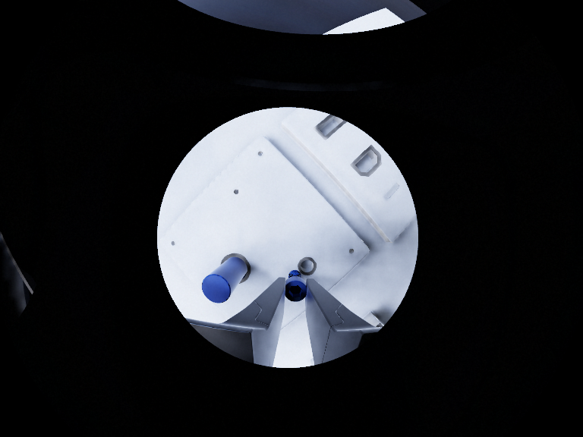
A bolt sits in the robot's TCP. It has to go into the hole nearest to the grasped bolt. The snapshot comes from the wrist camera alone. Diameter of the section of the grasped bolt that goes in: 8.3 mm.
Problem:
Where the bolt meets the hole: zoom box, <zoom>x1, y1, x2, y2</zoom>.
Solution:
<zoom>230, 220, 330, 320</zoom>
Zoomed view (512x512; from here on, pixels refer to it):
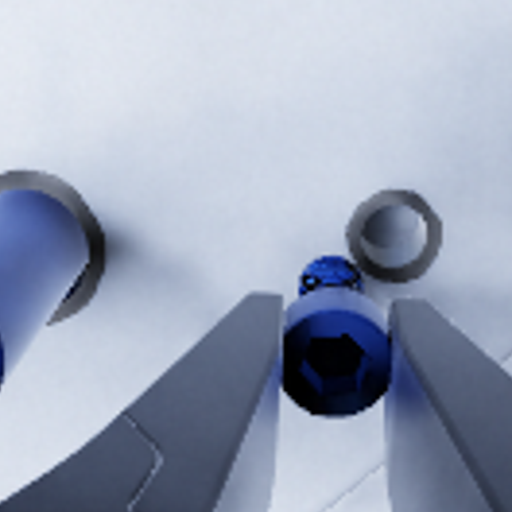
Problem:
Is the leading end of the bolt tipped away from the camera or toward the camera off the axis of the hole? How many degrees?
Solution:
0°
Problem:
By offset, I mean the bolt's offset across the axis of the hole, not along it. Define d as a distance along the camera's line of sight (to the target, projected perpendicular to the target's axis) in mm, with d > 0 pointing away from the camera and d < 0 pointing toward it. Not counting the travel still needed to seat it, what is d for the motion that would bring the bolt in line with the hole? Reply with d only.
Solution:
-4.2
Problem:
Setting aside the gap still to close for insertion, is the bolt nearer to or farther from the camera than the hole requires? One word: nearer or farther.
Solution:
farther
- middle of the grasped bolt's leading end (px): (330, 283)
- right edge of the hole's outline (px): (427, 229)
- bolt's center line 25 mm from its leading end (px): (335, 353)
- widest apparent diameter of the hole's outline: 67 px
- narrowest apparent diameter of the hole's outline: 64 px
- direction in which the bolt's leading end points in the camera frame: [0.00, -0.04, 1.00]
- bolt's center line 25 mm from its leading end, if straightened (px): (337, 351)
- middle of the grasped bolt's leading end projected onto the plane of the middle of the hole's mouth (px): (330, 281)
